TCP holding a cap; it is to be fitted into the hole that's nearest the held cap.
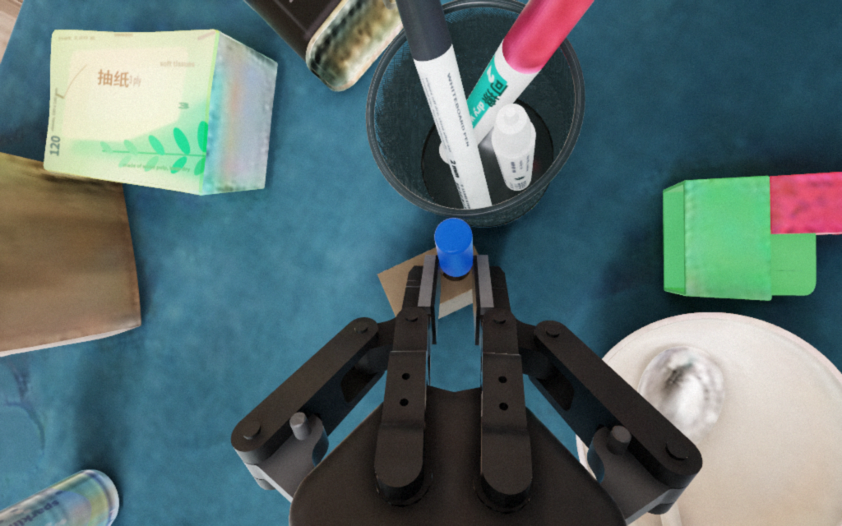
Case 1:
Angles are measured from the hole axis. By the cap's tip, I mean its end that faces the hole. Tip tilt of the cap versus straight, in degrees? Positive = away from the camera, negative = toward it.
+5°
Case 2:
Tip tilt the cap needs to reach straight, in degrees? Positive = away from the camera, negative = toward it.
-5°
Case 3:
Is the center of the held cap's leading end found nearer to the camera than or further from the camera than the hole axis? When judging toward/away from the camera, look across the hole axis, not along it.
Nearer
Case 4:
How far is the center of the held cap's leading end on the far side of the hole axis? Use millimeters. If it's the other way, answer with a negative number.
-5.5
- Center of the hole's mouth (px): (455, 265)
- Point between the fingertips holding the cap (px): (456, 279)
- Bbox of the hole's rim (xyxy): [439, 251, 471, 281]
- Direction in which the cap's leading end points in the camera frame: [0.11, 0.22, 0.97]
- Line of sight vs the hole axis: 17°
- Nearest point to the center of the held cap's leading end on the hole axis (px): (454, 249)
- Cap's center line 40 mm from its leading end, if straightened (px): (453, 227)
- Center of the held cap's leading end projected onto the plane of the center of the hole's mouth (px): (457, 275)
